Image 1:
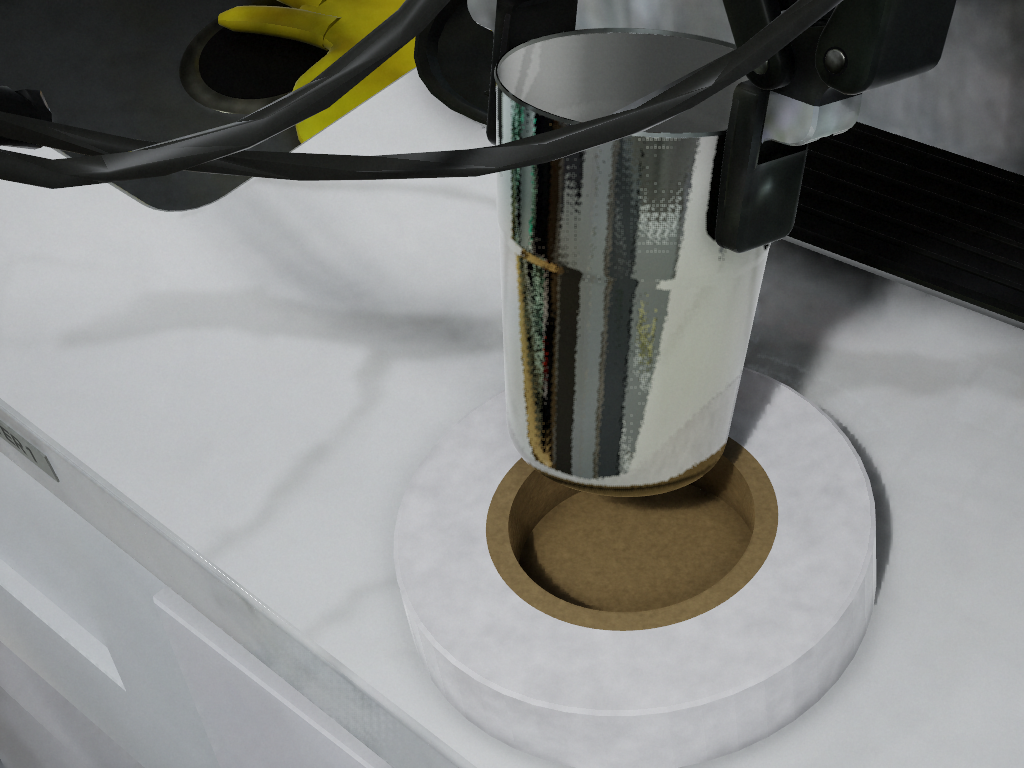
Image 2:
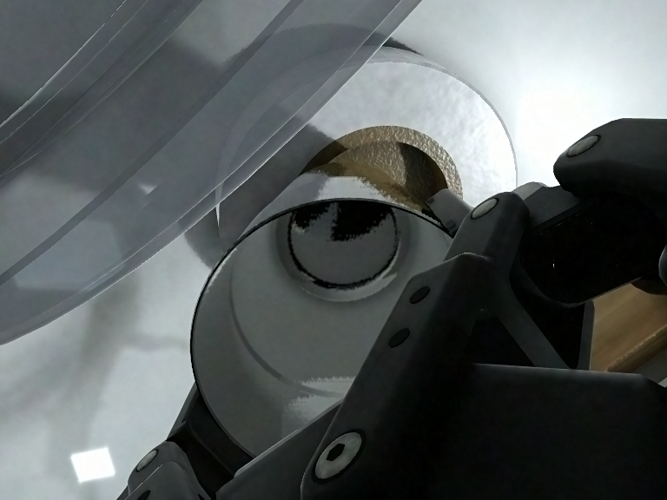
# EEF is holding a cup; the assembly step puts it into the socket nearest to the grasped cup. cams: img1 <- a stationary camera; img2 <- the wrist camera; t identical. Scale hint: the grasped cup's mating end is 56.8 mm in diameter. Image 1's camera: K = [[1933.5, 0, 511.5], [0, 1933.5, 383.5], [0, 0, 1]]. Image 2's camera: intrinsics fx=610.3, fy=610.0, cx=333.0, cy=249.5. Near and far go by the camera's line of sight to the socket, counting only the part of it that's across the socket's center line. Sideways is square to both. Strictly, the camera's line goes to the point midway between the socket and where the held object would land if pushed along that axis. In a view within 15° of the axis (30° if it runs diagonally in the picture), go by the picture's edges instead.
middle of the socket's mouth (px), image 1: (630, 517)
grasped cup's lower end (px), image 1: (614, 449)
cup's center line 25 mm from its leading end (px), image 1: (621, 362)
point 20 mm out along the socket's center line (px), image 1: (623, 461)
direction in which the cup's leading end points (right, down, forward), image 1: [-0.04, 0.87, 0.50]
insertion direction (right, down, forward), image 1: [0.13, 0.71, 0.69]
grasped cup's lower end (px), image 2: (343, 232)
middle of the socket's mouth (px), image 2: (375, 216)
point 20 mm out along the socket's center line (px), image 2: (391, 240)
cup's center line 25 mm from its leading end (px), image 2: (344, 253)
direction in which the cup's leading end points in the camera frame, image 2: [0.00, -0.30, 0.95]
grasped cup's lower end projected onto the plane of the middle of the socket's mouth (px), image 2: (337, 221)
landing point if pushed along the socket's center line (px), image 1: (618, 474)
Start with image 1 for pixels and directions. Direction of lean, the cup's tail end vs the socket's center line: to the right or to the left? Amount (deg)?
right, 11 deg
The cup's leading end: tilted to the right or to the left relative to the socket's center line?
left
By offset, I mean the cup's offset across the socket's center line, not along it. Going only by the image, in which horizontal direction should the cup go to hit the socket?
Rightward
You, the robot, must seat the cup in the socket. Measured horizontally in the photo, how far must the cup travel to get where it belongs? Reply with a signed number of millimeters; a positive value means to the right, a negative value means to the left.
+2 mm
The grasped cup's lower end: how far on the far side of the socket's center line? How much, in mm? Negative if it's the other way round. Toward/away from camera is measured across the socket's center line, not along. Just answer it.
15
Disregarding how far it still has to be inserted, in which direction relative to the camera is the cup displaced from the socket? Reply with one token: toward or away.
away
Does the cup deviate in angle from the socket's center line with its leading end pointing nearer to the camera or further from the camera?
nearer
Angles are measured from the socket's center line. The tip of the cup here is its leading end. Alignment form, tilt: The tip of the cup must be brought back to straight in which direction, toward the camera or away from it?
The tip must be brought back 14° away from the camera.
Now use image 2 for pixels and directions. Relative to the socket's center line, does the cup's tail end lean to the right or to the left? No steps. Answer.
left
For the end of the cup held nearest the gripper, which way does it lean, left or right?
left
